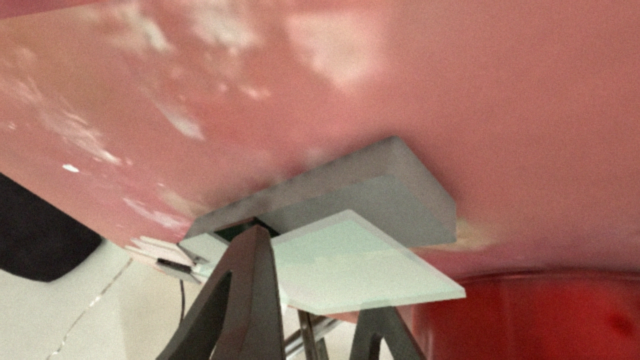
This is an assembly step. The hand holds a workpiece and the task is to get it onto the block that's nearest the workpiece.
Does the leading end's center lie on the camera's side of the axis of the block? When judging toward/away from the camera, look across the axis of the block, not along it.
yes
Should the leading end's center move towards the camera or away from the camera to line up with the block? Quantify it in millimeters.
away, 19.3 mm
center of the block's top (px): [342, 227]
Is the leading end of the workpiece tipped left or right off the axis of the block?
left
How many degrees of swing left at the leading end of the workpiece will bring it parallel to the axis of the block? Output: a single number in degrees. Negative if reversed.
-10
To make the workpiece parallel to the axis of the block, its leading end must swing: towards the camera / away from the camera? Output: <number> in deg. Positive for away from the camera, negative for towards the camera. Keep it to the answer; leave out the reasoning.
-1
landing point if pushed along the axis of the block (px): [347, 207]
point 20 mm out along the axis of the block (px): [333, 264]
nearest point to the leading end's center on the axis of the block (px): [326, 291]
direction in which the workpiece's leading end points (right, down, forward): [0.09, -0.78, 0.62]
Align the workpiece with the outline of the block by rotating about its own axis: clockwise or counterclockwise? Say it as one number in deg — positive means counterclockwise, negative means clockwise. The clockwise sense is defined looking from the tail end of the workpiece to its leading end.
0
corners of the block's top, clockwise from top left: [253, 216], [396, 170], [458, 242], [314, 258]
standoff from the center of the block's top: 32.2 mm
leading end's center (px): [329, 277]
